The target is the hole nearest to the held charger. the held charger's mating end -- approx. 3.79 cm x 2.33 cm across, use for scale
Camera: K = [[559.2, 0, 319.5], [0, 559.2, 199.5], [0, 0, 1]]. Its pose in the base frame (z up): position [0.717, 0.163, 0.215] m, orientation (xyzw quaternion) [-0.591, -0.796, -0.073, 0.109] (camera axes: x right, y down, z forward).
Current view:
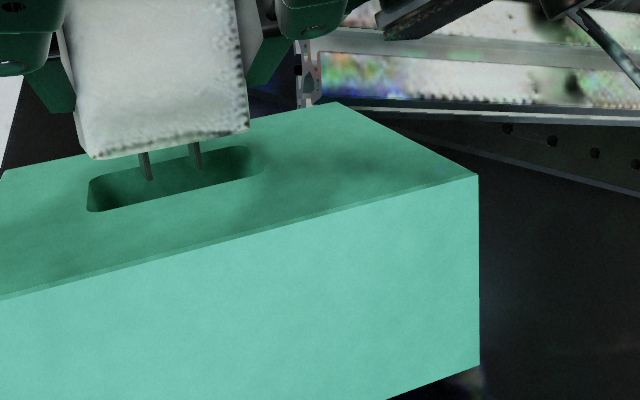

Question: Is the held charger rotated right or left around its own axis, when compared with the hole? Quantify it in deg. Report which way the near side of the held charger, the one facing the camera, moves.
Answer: 11° right
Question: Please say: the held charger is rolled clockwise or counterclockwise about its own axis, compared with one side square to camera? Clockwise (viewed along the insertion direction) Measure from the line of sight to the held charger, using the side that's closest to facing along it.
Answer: Counterclockwise
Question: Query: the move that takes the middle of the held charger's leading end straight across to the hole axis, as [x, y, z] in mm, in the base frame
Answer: [-0.3, 0.3, -0.3]
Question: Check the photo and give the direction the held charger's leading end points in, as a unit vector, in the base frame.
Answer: [0.85, 0.42, -0.32]
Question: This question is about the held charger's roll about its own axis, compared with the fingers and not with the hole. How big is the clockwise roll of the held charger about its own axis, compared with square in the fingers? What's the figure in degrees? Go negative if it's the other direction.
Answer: -11
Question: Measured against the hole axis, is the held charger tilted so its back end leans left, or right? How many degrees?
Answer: 4° right
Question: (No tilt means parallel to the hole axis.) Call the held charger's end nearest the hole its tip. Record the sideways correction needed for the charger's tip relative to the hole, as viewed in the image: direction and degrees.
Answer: Right, 4°
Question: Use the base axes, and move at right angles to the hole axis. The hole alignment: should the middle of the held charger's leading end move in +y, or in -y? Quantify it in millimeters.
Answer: 0.3 mm +y
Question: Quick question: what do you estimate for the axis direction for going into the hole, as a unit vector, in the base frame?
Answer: [0.80, 0.47, -0.37]
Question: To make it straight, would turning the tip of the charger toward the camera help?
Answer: No
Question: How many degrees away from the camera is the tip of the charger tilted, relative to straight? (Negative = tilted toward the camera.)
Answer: -3°
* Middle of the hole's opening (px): (174, 174)
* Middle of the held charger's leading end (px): (172, 172)
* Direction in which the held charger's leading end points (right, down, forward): [0.07, 0.94, 0.34]
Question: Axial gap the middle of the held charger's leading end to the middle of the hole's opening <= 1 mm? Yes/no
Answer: Yes
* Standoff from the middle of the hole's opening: 0.8 mm
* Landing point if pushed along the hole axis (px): (173, 175)
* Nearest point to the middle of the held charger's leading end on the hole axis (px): (174, 171)
